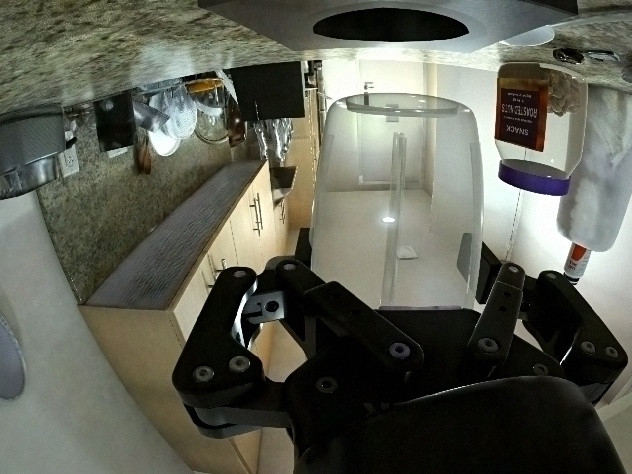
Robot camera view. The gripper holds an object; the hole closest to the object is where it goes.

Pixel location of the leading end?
(402, 102)
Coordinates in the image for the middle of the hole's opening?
(390, 28)
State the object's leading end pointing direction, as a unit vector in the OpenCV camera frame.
[0.00, -0.95, -0.30]
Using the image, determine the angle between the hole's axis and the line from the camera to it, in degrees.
77°
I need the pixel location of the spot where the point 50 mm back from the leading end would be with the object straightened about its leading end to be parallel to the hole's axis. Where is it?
(399, 204)
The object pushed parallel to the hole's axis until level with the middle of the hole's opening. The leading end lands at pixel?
(399, 22)
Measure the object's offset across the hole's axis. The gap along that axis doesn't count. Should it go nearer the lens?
No
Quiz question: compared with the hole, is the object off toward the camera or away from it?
Toward it
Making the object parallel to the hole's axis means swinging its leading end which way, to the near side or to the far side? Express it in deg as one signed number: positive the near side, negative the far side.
+8
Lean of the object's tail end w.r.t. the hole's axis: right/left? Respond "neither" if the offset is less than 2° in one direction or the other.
neither
